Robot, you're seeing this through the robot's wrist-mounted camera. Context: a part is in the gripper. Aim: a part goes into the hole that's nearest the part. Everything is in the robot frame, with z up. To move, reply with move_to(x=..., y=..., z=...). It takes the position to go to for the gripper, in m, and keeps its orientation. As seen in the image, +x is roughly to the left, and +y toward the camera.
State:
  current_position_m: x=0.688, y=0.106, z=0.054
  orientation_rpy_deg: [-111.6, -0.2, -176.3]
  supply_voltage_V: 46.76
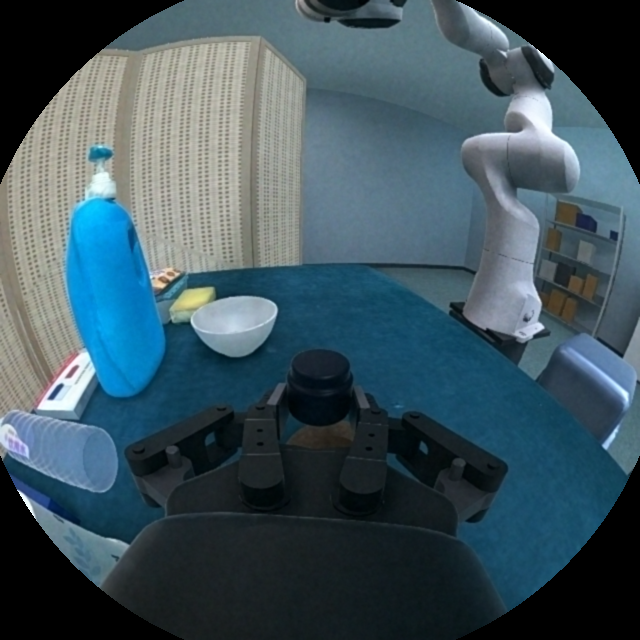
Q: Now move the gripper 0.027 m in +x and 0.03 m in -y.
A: move_to(x=0.715, y=0.076, z=0.054)
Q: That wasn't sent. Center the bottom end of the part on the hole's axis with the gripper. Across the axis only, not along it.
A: move_to(x=0.674, y=0.125, z=0.054)
